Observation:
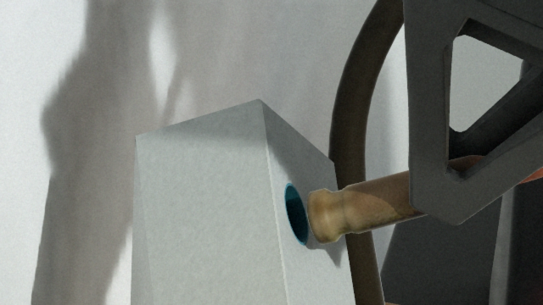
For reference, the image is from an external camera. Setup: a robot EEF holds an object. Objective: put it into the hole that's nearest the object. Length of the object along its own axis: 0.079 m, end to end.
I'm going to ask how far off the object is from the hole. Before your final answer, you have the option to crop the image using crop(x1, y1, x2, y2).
crop(240, 135, 410, 305)
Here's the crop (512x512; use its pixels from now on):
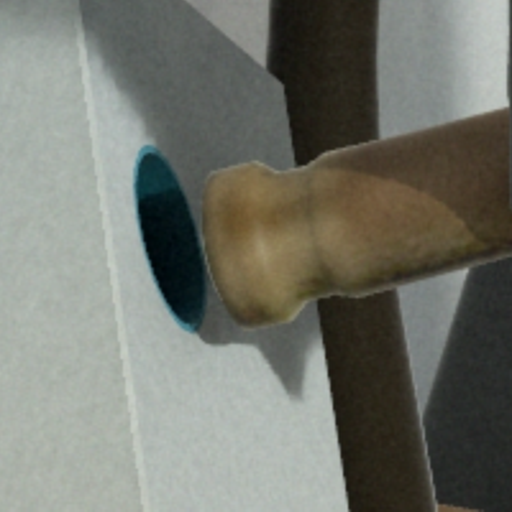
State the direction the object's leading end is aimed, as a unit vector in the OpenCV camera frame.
[-0.91, 0.25, 0.32]
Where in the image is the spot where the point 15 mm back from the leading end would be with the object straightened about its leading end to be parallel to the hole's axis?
(371, 211)
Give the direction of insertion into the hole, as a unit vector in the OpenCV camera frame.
[-0.91, 0.27, 0.32]
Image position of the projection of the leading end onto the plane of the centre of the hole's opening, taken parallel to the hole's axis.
(182, 264)
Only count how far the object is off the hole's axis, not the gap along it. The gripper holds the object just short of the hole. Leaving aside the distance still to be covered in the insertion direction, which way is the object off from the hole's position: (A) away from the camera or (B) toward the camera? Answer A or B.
A
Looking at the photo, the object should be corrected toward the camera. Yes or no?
Yes
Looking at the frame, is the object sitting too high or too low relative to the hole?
Too low
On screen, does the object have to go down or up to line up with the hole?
Up
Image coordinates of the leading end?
(220, 253)
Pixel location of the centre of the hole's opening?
(170, 238)
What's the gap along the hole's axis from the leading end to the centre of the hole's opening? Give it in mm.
4 mm
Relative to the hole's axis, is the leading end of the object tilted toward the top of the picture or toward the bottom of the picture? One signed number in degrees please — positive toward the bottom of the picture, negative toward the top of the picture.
-1
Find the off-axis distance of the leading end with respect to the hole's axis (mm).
3
